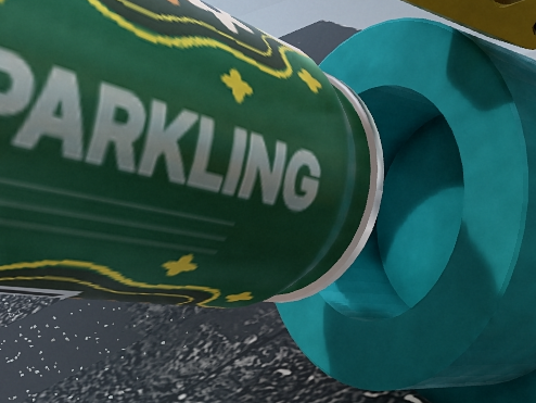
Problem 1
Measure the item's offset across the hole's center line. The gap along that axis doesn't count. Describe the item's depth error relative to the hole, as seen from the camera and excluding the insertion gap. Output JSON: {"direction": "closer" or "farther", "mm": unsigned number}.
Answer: {"direction": "closer", "mm": 5}
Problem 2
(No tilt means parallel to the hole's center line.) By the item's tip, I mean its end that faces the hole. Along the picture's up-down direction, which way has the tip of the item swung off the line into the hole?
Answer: Downward
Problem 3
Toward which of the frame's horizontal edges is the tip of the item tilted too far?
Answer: Toward the bottom edge
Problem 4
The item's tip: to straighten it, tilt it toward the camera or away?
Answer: Toward, by 13°.
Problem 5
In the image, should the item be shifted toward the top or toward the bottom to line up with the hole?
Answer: Toward the bottom
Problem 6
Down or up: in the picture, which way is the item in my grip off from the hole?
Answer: up
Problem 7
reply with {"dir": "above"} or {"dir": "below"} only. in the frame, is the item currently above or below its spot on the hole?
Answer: {"dir": "above"}
